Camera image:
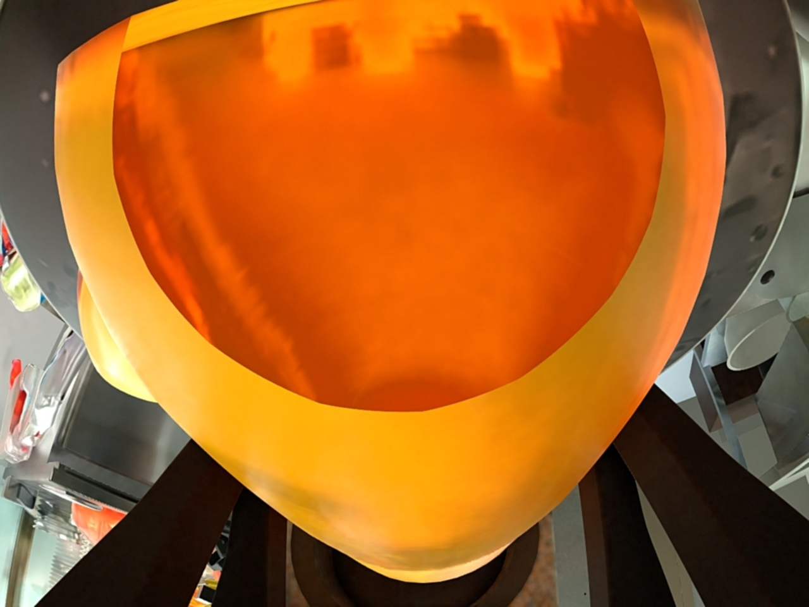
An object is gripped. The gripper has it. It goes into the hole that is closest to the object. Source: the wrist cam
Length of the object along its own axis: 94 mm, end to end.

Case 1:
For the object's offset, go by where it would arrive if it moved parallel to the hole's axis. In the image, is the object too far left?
No
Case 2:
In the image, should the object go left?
Yes
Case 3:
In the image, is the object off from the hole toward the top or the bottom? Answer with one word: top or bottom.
top
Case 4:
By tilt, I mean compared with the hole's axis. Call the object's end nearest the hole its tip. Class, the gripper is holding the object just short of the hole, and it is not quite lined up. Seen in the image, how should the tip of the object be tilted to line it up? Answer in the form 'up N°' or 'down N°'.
up 7.8°
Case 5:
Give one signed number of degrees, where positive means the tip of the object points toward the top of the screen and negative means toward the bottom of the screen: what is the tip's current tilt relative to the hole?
-7.8
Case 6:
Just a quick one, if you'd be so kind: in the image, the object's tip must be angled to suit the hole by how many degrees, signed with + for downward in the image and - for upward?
-7.8°
